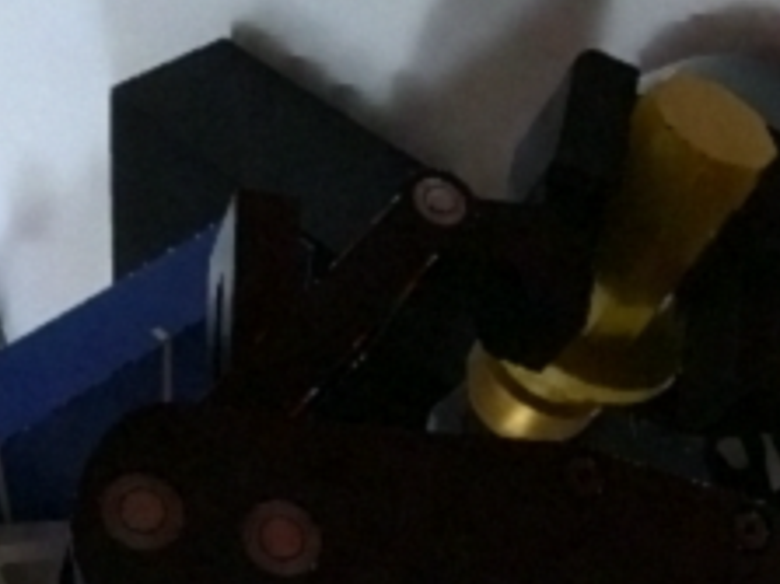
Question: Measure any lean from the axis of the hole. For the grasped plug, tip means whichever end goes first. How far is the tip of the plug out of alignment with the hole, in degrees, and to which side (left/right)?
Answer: 13 degrees, left
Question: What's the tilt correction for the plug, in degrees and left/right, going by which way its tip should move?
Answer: 13° right
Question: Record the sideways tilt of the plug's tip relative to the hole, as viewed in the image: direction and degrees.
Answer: Left, 13°
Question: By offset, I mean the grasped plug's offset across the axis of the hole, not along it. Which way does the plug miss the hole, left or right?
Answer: left
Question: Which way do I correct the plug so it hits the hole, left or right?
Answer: right
